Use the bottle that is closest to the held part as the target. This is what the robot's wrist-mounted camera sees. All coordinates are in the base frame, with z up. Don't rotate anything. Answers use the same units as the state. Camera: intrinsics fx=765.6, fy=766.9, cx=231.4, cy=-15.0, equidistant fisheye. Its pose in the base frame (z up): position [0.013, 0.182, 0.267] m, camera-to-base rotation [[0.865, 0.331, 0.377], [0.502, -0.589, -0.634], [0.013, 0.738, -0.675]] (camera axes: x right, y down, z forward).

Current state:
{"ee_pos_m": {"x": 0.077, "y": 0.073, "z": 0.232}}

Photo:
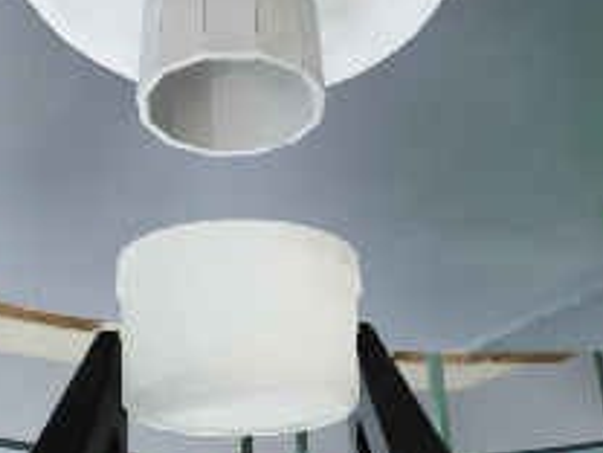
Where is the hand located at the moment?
{"x": 0.077, "y": 0.073, "z": 0.232}
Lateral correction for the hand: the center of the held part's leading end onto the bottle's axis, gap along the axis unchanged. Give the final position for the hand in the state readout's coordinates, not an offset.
{"x": 0.070, "y": 0.084, "z": 0.232}
